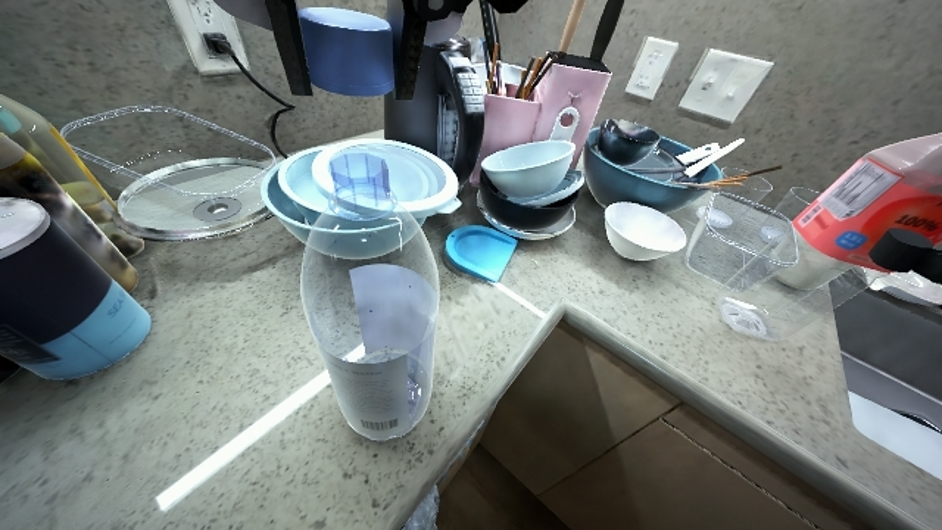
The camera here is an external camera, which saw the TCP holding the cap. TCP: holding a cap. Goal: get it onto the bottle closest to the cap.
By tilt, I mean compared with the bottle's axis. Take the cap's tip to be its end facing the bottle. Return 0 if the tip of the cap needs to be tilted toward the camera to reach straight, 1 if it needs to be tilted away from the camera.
0

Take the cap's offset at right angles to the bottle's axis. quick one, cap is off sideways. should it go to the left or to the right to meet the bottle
to the left

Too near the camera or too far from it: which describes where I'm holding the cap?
Too far from it.
